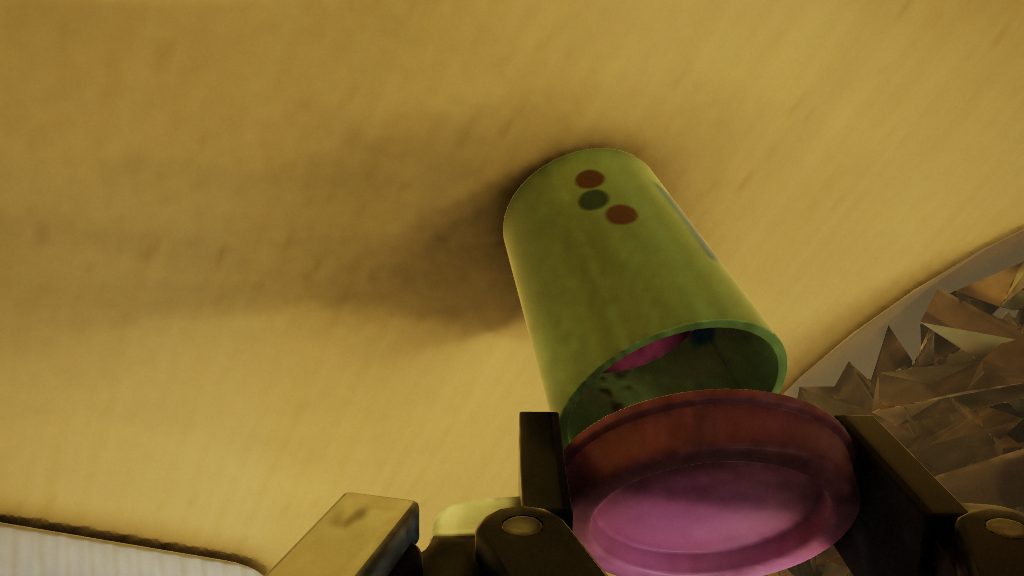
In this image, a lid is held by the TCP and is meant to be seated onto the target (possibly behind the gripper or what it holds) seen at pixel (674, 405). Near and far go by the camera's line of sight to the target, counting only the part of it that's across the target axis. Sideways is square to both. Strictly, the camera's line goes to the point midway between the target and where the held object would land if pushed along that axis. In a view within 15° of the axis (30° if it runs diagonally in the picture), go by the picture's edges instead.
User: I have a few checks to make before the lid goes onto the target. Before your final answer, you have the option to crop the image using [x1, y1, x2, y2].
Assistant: [370, 16, 930, 576]
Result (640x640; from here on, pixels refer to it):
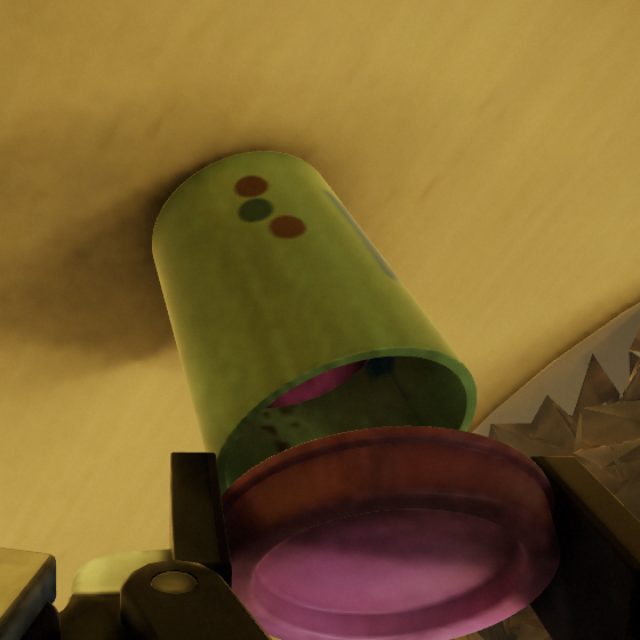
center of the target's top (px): [347, 445]
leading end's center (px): [378, 522]
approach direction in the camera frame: [-0.26, -0.69, 0.67]
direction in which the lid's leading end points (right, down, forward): [-0.01, -0.75, 0.66]
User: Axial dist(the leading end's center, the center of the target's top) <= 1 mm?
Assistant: no
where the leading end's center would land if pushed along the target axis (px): [332, 427]
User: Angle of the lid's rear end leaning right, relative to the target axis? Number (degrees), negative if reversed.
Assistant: -15
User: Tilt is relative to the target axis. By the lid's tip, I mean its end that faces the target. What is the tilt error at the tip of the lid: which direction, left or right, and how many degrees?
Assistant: Right, 15°
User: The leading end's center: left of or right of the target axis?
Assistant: left
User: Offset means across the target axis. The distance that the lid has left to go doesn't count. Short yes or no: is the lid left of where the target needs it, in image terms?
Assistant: Yes
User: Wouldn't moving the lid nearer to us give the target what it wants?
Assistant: No
